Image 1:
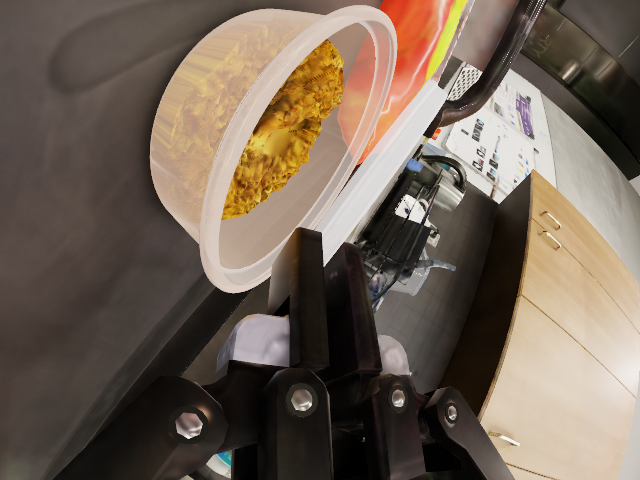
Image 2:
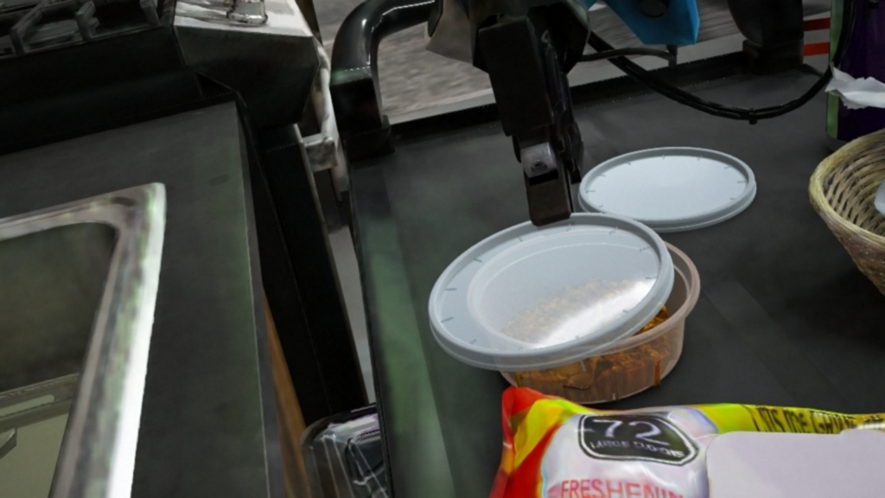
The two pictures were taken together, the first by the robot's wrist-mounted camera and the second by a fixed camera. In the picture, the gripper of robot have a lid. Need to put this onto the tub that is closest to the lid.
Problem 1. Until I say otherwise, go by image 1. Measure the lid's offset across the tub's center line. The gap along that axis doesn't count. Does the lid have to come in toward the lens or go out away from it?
in
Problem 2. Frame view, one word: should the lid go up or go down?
up
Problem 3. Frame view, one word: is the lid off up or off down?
down
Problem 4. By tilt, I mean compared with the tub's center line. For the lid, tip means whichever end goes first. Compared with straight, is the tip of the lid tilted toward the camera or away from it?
The tip is tilted 6° toward the camera.
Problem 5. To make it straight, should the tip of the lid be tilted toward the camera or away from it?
The tip should be tilted 6° away from the camera.
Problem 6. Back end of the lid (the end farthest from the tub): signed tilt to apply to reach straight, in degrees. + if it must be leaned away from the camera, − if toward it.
-6°
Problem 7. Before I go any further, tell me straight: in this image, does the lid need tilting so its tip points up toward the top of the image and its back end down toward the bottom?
No
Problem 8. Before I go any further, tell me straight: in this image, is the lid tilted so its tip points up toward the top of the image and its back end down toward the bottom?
Yes
